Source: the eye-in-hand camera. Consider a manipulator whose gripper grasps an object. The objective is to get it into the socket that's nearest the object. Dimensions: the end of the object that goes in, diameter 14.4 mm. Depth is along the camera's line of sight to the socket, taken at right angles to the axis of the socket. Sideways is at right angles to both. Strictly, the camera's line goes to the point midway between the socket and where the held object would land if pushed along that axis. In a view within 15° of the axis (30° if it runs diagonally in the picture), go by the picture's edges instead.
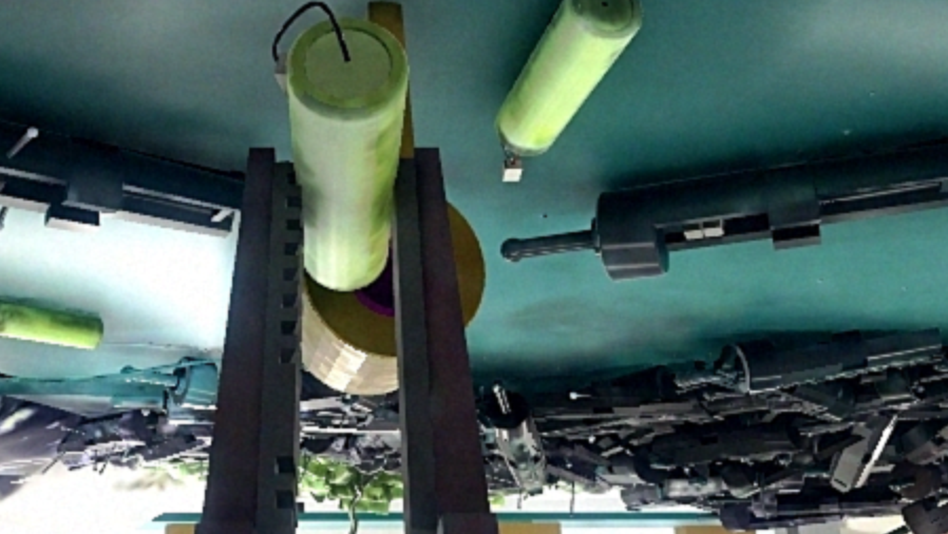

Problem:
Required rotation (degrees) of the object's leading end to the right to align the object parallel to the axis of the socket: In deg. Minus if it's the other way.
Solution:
-9
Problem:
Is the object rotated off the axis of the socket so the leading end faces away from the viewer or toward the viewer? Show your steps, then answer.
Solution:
Leading end at [344, 254]
50 mm back along its center line: [347, 70]
If it were straight, that would be at [394, 123]
The difference has a component of 30.4 px away from the viewer
At about 7.5 px/mm, that's 30.4 / 7.5 = 4.1 mm
Its back end leans asin(4.1 / 50) = 5° that way, so its leading end points toward the viewer
So: Toward
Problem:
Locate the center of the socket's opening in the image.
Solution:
[395, 266]
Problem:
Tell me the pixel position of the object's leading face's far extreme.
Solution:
[362, 220]
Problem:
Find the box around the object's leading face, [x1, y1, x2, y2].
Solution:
[301, 216, 387, 293]
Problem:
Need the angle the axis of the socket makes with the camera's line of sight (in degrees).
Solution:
20
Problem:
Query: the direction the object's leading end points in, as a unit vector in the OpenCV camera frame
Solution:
[-0.08, 0.42, 0.91]
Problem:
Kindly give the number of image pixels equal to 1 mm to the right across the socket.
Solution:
5.7
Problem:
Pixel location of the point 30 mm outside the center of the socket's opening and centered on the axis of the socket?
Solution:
[431, 205]
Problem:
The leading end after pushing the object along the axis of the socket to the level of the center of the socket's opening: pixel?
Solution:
[341, 262]
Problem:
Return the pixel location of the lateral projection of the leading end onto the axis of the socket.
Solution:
[400, 259]
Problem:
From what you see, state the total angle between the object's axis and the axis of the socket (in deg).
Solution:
10
